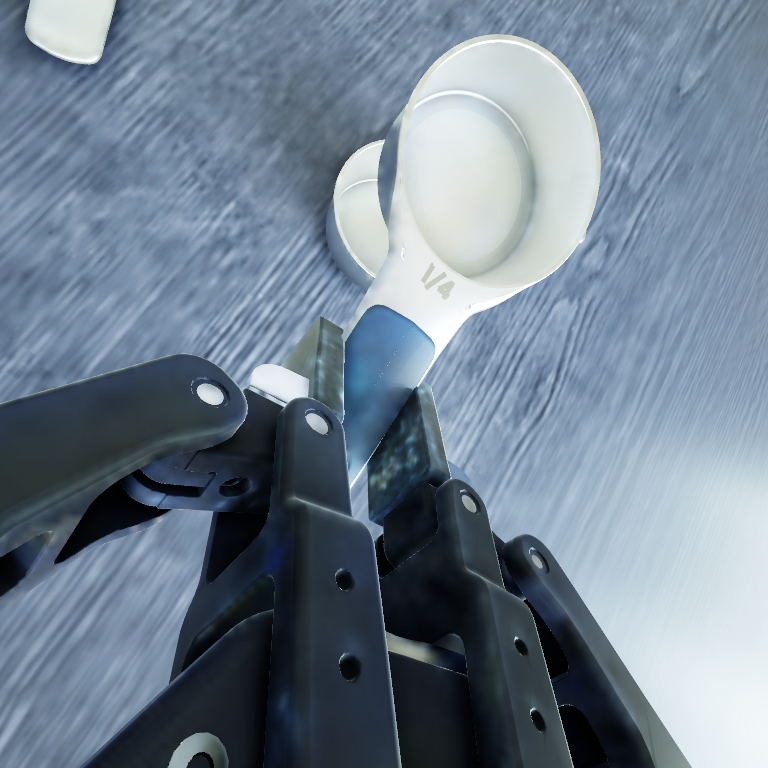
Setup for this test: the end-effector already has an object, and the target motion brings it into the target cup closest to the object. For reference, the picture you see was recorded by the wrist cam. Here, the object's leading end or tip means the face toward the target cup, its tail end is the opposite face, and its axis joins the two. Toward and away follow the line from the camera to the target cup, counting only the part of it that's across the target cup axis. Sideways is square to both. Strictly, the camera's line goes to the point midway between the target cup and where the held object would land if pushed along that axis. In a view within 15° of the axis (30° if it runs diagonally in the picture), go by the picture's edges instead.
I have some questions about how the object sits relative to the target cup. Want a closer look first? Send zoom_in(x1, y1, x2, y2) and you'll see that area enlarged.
zoom_in(180, 0, 610, 430)
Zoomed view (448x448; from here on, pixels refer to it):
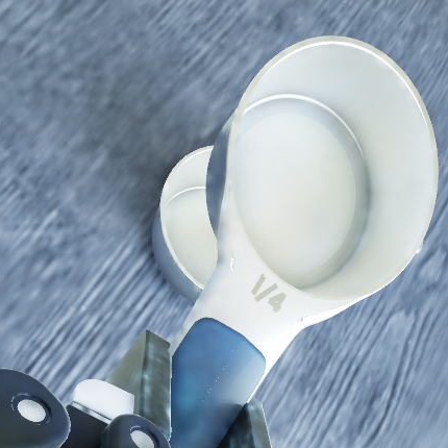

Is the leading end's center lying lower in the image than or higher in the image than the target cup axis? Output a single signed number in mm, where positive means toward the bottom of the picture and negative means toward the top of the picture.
5.4

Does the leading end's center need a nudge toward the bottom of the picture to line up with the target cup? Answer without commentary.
No

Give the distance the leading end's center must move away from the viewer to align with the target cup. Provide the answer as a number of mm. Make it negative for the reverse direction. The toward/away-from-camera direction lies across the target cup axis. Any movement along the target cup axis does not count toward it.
18.1

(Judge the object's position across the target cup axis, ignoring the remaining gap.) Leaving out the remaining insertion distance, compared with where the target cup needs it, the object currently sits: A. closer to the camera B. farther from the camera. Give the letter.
A

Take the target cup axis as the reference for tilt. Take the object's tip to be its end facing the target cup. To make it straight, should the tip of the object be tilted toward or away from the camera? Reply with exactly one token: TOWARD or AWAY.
TOWARD

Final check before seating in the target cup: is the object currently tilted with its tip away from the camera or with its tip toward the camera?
It is tilted with its tip 11.4° away from the camera.

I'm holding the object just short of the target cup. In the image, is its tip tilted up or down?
Up

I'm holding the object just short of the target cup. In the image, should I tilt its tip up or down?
Down

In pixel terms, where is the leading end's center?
(291, 197)

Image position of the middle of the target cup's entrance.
(236, 223)

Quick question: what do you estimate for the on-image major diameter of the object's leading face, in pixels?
200

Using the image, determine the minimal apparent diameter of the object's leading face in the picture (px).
165

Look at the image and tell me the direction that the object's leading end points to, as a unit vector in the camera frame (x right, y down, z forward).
[-0.34, -0.21, 0.92]

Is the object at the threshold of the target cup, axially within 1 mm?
No

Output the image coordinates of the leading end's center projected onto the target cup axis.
(317, 149)

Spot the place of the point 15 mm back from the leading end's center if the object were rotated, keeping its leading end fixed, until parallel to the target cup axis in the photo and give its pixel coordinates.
(322, 172)

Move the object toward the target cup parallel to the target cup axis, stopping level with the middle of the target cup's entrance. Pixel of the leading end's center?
(216, 259)

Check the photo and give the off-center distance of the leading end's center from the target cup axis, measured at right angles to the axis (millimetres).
18.9

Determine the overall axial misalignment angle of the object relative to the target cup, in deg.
14.6
